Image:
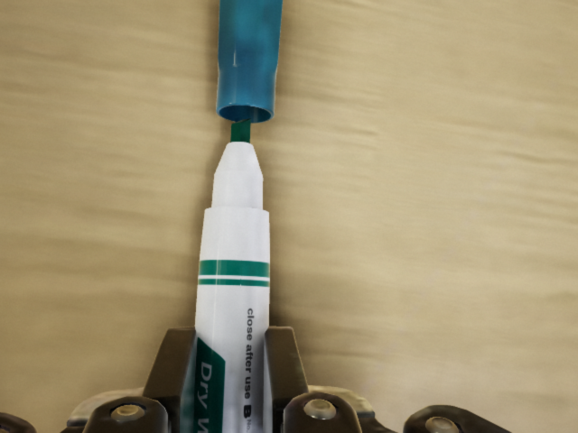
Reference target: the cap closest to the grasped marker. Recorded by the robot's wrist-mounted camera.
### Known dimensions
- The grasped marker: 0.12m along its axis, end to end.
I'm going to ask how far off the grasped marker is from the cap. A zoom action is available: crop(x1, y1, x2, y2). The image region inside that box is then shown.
crop(140, 80, 300, 240)
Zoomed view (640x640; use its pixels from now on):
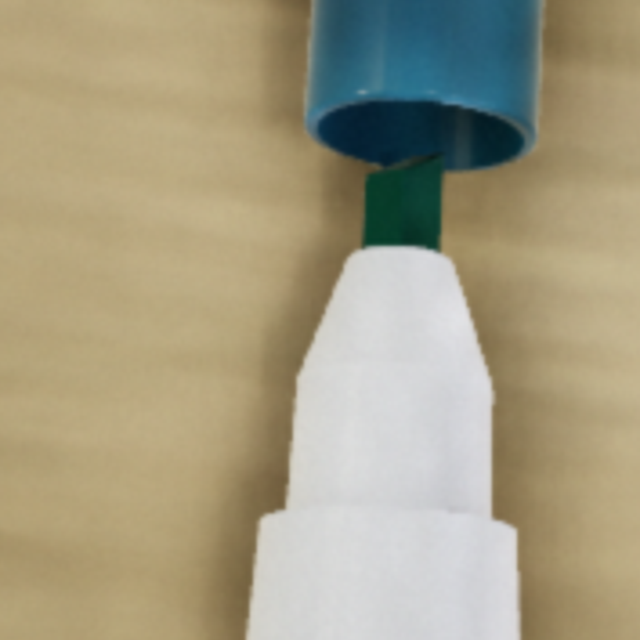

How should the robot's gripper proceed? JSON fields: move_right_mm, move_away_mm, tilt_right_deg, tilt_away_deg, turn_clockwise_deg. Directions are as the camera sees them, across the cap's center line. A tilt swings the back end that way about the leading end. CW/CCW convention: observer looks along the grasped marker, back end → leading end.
{"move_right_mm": 0.4, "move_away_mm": -1.8, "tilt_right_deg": -1, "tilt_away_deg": 0, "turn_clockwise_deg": 0}

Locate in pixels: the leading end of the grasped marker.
(414,148)

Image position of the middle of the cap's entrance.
(420,136)

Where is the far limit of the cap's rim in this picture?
(418,169)

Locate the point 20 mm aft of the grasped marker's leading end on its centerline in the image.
(400,458)

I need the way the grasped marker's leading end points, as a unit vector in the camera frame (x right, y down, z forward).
[0.03, -0.99, 0.15]

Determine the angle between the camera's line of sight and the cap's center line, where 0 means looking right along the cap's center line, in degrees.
71

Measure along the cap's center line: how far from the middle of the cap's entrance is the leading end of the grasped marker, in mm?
0.2 mm

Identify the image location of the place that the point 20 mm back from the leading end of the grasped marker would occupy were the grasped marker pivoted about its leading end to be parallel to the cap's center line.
(396,457)

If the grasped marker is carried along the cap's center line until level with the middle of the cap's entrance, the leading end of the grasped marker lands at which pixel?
(414,145)
